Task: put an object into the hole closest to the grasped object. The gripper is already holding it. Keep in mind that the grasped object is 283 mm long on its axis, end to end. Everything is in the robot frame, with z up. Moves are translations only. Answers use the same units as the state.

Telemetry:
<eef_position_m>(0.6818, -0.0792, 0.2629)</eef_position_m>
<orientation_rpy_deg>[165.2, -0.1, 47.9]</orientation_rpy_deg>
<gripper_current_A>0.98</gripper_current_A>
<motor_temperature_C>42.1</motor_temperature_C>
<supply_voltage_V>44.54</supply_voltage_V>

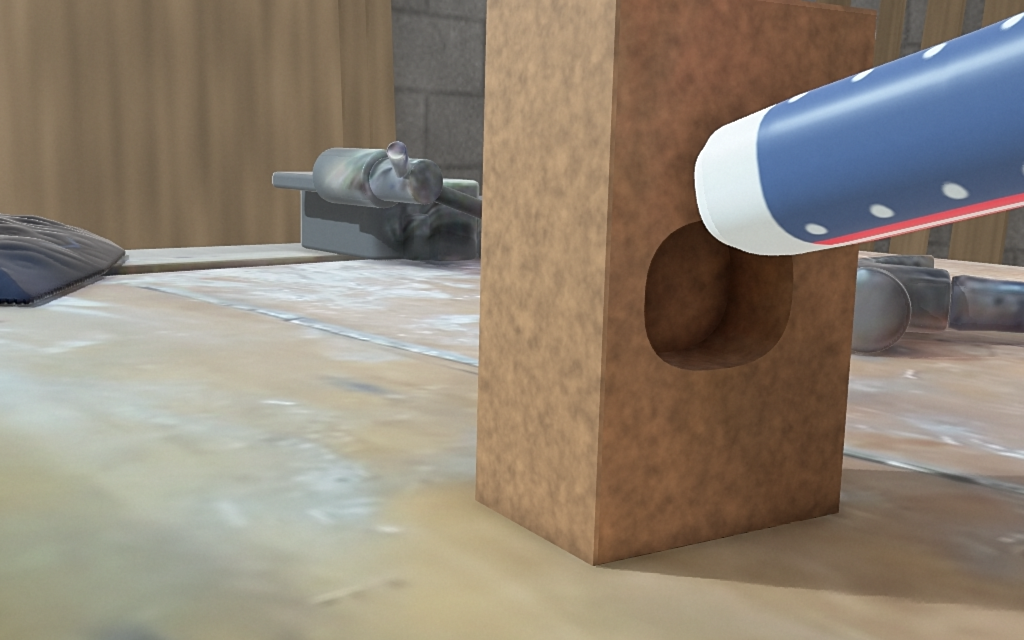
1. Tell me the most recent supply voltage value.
44.54 V
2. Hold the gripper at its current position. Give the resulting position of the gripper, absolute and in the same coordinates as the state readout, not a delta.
(0.6818, -0.0792, 0.2629)
